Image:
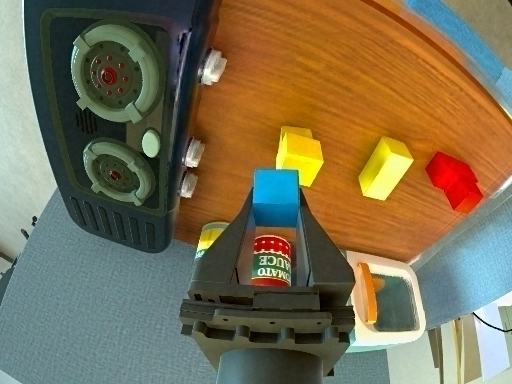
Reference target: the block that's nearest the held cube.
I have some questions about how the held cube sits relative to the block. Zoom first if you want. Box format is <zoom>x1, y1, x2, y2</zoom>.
<zoom>200, 100, 360, 260</zoom>
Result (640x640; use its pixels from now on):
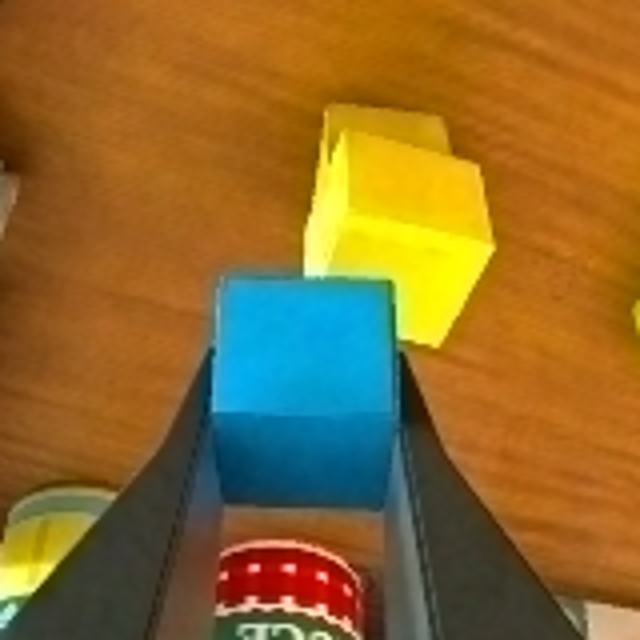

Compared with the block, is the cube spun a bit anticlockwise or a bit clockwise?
anticlockwise

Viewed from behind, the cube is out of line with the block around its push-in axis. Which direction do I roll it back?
Clockwise

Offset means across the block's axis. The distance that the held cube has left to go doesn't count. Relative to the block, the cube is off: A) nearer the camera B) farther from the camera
A

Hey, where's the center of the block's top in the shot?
(396, 283)

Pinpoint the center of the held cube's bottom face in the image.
(306, 328)

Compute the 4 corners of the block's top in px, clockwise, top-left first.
(344, 207), (497, 247), (441, 350), (301, 317)

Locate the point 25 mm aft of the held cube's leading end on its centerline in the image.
(302, 444)

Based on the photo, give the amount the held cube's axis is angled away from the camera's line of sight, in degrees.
50°

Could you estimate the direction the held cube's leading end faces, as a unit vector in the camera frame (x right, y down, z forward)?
[0.08, -0.79, 0.61]

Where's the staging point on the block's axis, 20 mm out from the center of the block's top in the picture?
(400, 355)

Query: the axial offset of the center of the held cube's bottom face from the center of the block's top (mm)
20.0 mm

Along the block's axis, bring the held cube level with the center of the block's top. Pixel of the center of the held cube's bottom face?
(309, 257)

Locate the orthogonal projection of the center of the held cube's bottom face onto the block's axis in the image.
(400, 355)

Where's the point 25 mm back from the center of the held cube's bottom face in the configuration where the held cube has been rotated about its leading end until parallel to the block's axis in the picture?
(301, 435)

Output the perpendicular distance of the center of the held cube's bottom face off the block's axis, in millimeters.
18.3 mm
